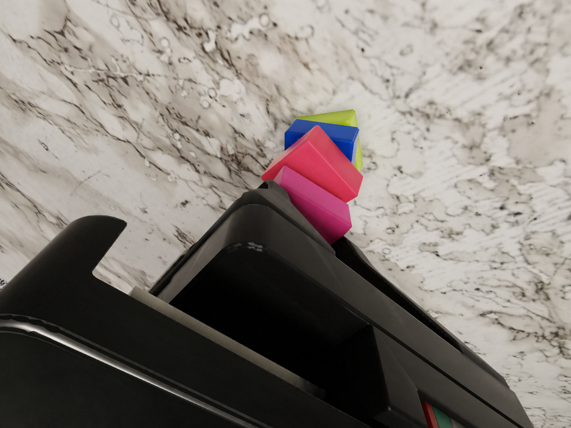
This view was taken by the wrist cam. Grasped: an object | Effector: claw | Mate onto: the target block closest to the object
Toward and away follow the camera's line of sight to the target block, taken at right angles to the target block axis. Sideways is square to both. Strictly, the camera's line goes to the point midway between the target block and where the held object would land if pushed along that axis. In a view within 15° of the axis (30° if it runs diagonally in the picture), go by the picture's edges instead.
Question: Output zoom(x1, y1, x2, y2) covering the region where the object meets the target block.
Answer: zoom(210, 120, 390, 300)
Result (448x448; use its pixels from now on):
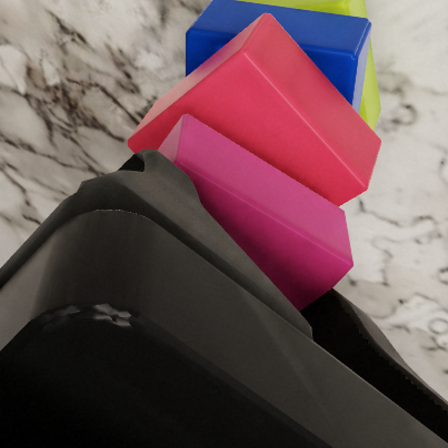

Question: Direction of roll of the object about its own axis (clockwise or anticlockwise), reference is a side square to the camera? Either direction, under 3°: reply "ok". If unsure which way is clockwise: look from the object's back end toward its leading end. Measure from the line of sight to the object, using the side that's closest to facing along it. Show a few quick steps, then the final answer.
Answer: Across its leading end, its midline runs from (131, 183) to (288, 274)
Square to the camera, that would run from (118, 224) to (306, 236)
So it's rolled about 31° clockwise
Answer: clockwise

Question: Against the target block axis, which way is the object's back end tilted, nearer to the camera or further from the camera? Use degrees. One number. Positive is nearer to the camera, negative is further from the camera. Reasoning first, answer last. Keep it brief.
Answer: Leading end at (212, 230)
10 mm back along its center line: (209, 267)
If it were straight, that would be at (192, 269)
The difference has a component of 8.0 px nearer to the camera
At about 4.89 px/mm, that's 8.0 / 4.89 = 1.6 mm
Its back end leans asin(1.6 / 10) = 9° that way, so its leading end points further from the camera
Answer: +9

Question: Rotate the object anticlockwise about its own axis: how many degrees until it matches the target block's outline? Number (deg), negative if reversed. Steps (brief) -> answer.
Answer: Across its leading end, its midline runs from (131, 183) to (288, 274)
Matched to the target block, that would run from (143, 170) to (275, 286)
So it's rolled about 12° anticlockwise
Answer: -12

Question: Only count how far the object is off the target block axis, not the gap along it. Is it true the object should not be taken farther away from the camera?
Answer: Yes

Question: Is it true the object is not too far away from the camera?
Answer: No

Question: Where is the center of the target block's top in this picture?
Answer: (242, 166)

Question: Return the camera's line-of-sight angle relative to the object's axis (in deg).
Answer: 33

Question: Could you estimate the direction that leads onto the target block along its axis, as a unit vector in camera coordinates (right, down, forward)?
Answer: [0.32, -0.58, 0.75]

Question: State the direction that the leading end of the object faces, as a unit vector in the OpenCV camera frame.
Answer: [0.06, -0.55, 0.83]

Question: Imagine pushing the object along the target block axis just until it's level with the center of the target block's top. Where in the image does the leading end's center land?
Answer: (233, 188)
